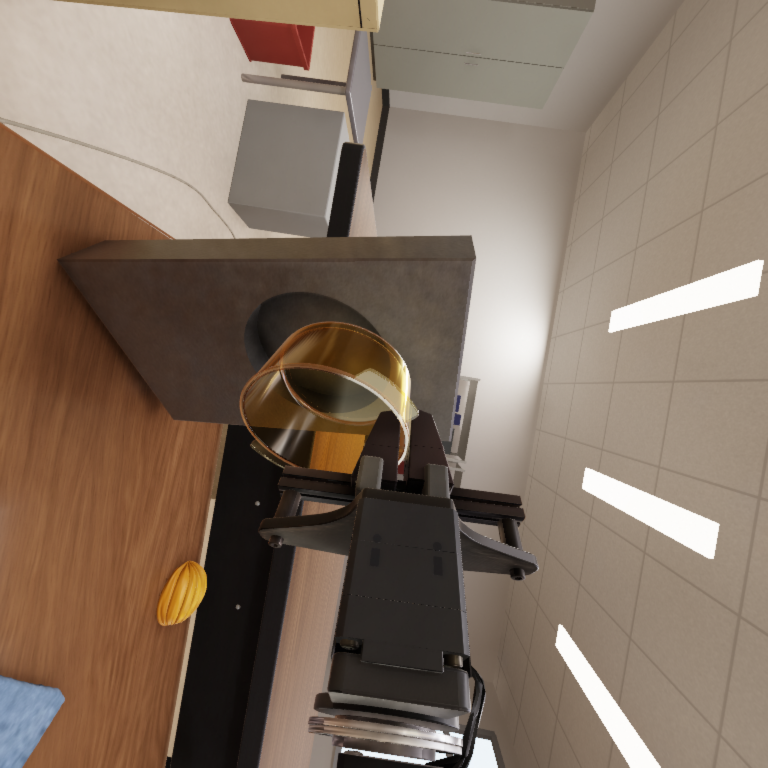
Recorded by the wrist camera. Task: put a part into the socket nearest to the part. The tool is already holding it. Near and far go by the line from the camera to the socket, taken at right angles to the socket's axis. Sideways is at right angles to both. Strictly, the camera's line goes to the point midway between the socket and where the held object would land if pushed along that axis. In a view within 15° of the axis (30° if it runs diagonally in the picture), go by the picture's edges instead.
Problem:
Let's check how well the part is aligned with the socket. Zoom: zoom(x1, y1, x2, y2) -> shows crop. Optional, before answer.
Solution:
zoom(140, 210, 530, 600)
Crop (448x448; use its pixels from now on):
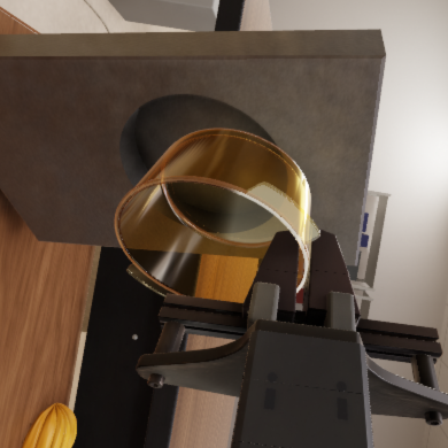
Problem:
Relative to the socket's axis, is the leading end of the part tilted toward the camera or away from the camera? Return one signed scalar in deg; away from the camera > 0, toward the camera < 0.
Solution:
-1
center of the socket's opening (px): x=203, y=174
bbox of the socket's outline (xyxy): [120, 94, 287, 233]
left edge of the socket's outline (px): x=120, y=139
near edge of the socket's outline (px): x=229, y=104
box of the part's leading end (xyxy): [161, 127, 311, 244]
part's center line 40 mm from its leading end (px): x=211, y=255
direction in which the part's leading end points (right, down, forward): [0.17, -0.66, 0.73]
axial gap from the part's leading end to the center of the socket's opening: 4.0 mm
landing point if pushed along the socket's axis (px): x=237, y=189
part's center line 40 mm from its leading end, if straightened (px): x=213, y=254
